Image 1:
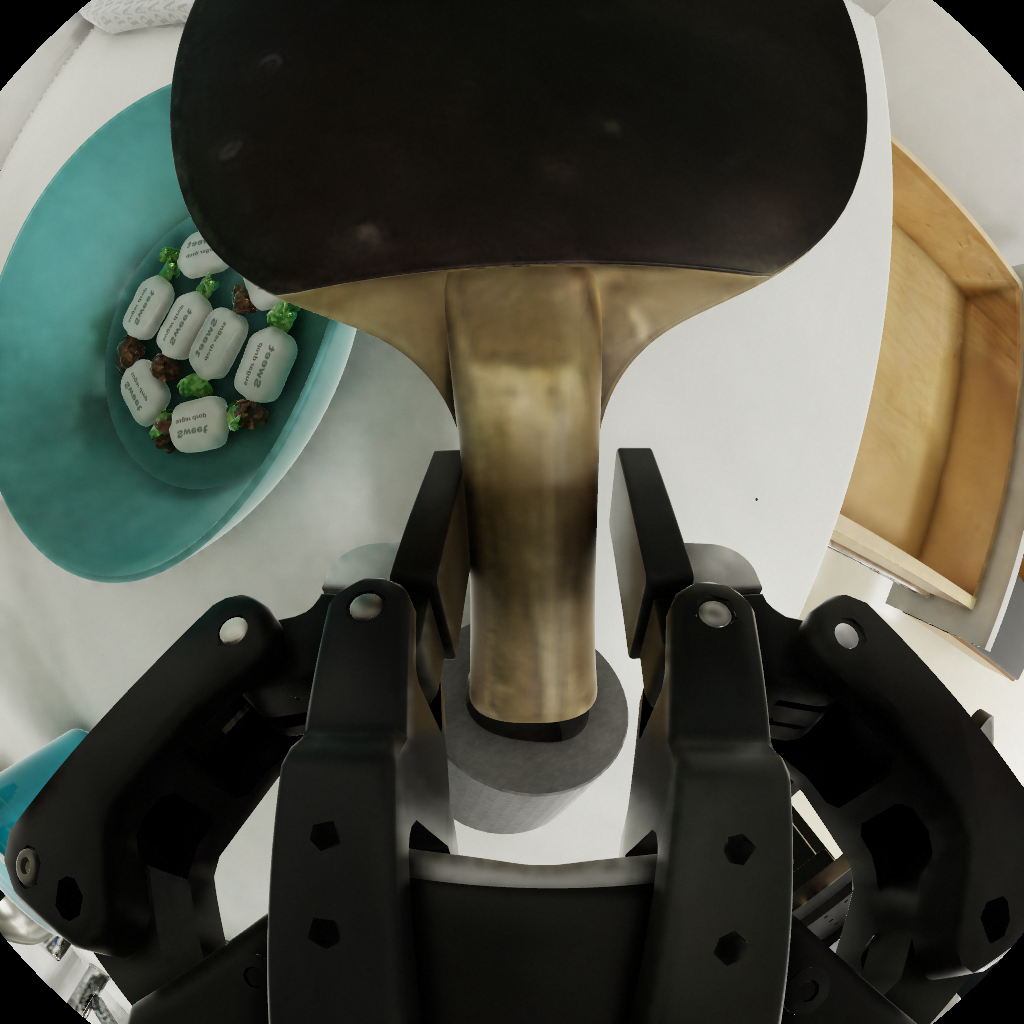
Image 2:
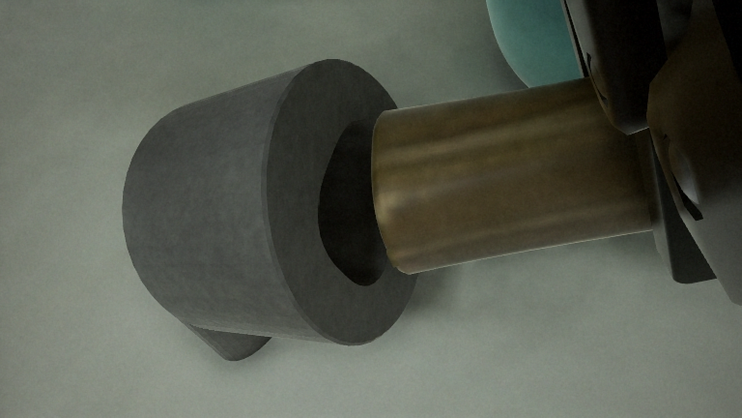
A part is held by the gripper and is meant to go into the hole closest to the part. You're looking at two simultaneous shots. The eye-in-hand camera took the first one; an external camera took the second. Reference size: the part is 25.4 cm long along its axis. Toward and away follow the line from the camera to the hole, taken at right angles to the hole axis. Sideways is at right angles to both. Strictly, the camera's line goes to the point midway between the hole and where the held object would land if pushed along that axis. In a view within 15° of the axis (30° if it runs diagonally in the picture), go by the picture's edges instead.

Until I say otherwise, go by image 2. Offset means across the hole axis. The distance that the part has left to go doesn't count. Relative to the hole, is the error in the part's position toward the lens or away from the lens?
Toward the lens
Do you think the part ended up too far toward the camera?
Yes
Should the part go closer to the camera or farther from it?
Farther
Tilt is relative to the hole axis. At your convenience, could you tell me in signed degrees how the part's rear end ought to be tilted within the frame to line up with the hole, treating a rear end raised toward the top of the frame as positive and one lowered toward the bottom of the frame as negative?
-4°
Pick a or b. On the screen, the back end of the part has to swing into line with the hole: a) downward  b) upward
a
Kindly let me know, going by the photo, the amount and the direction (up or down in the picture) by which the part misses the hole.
Up, 1 mm
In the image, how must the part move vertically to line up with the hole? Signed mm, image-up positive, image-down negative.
-1 mm
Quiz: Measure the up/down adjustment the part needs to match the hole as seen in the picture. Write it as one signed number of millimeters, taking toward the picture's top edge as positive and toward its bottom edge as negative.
-1 mm
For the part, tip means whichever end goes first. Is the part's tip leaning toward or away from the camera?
It's leaning toward the camera.
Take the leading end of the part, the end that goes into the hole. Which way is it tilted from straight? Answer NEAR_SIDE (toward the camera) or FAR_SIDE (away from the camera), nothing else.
NEAR_SIDE
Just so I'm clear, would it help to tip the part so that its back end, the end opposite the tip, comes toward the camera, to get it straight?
Yes
